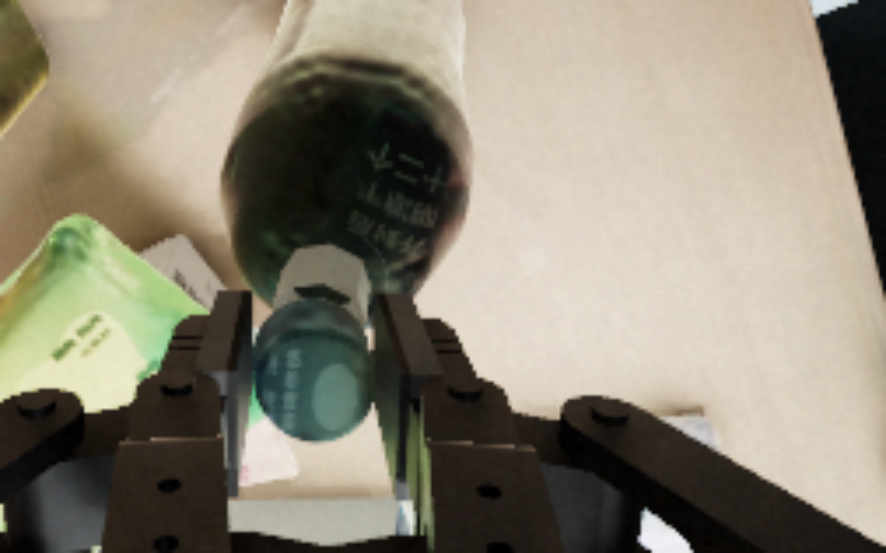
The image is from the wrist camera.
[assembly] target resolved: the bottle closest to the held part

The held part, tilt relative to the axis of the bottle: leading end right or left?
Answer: left
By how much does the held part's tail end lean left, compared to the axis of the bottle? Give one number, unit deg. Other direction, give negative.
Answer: -6
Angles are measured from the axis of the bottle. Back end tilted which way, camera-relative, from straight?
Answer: Toward the camera.
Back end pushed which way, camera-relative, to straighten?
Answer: Away from the camera.
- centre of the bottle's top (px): (319, 313)
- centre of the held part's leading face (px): (312, 353)
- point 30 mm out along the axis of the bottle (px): (298, 426)
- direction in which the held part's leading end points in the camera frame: [0.00, -0.24, 0.97]
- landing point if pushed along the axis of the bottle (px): (318, 320)
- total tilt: 22°
